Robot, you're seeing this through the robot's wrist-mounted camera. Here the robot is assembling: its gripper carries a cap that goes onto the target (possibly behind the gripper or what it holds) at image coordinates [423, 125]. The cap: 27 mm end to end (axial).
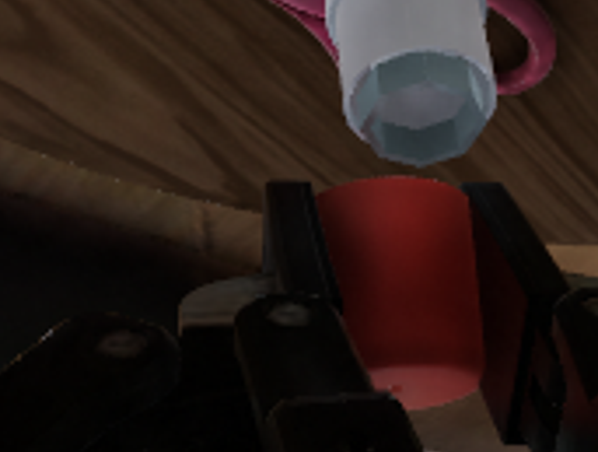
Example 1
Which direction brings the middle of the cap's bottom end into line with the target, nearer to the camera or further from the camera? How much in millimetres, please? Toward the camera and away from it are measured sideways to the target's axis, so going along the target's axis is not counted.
nearer, 6.4 mm
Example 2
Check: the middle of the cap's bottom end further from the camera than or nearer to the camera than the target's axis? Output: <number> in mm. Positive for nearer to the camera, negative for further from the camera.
-6.4
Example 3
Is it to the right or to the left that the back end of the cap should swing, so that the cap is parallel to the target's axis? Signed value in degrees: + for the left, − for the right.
-1
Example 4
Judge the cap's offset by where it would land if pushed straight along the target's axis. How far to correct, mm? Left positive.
-7.6 mm
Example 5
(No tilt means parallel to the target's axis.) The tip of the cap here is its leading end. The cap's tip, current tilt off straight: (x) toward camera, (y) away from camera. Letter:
x
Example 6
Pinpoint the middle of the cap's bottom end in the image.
(383, 216)
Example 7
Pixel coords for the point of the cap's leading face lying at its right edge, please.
(472, 206)
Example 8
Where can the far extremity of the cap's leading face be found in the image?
(389, 250)
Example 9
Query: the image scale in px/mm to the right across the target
6.7
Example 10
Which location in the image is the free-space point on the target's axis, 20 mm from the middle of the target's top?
(438, 233)
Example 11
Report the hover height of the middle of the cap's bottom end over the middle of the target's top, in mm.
10.9 mm
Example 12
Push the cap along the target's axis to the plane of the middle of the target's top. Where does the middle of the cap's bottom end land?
(377, 159)
